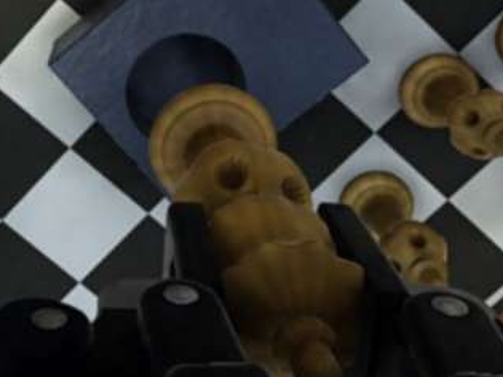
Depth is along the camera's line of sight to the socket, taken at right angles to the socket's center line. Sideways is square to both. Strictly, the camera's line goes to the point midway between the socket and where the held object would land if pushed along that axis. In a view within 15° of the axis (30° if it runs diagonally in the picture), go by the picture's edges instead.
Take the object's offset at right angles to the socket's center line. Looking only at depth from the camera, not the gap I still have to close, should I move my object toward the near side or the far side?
Toward the near side.

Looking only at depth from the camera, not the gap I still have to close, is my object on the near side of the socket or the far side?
It's on the far side.

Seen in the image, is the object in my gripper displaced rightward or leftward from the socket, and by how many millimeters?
Rightward, 1.9 mm

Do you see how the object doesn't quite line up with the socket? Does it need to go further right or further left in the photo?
It needs to go further left.

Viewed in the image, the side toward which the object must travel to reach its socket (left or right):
Left
